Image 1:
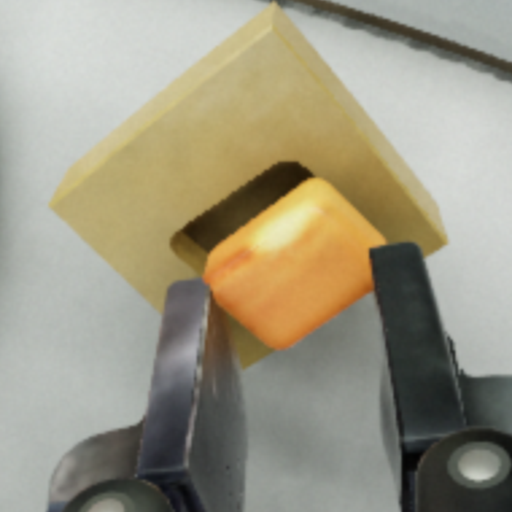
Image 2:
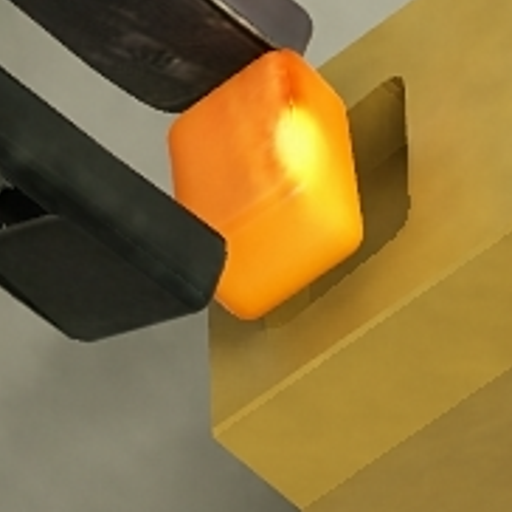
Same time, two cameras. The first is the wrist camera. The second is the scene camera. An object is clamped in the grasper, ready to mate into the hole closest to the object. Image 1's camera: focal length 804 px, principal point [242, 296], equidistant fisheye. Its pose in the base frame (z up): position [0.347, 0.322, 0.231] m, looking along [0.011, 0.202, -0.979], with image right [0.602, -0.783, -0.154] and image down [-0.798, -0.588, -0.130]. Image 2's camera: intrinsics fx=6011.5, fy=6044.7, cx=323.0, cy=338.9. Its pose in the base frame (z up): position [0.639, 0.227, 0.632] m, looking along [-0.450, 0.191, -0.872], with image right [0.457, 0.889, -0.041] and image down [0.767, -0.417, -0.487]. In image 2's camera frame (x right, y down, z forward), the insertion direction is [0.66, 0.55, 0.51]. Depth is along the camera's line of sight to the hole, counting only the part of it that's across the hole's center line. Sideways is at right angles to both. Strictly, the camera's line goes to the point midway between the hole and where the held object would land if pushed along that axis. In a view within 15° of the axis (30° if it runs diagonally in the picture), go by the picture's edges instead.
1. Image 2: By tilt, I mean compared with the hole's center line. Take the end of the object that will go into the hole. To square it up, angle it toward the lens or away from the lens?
Toward the lens

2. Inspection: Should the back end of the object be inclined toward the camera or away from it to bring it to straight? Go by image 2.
The back end should be inclined 9° away from the camera.

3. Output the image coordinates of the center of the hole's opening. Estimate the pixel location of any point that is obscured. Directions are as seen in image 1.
[269, 240]

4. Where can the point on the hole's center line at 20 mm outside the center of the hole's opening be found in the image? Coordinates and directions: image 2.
[201, 86]

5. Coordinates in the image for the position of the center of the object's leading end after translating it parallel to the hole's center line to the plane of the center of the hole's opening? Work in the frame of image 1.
[295, 235]

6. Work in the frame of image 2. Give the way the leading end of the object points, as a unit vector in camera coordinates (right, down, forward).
[0.58, 0.50, 0.64]

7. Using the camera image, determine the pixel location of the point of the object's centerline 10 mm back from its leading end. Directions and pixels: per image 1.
[299, 273]

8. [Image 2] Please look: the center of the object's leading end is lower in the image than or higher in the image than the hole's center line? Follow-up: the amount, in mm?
lower, 3.3 mm

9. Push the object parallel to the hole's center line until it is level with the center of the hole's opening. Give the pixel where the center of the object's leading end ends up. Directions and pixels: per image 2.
[322, 234]

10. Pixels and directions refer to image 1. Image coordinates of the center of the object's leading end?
[295, 246]

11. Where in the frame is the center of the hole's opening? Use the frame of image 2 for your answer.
[335, 201]

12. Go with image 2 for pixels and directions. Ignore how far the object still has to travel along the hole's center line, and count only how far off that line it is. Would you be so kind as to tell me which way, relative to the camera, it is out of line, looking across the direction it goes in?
Toward the camera

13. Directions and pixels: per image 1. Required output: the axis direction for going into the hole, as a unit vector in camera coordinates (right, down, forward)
[0.06, -0.57, 0.82]

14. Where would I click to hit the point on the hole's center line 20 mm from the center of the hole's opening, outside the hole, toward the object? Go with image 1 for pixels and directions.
[264, 317]

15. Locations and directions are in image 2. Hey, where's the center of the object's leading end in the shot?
[302, 216]

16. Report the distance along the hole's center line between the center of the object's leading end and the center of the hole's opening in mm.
3.1 mm

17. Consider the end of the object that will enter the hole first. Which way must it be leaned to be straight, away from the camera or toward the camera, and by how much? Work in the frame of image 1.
Toward the camera, 9°

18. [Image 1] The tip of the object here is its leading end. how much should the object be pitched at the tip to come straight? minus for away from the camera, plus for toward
+9°
